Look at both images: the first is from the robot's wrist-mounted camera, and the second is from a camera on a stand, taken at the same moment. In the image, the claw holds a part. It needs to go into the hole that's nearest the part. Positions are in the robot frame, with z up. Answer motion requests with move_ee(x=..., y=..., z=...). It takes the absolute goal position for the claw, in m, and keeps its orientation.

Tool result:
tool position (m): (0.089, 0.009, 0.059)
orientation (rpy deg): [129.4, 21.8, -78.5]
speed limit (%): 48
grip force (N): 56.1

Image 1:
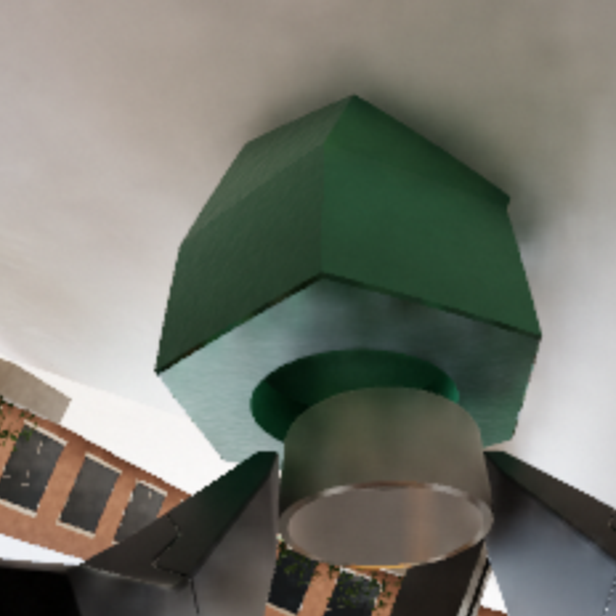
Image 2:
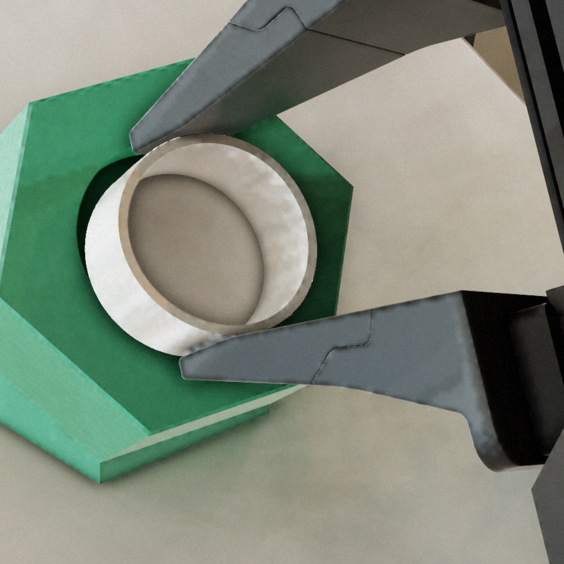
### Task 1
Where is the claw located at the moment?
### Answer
(0.089, 0.009, 0.059)
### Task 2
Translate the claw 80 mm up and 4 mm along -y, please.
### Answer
move_ee(x=0.089, y=0.005, z=0.139)
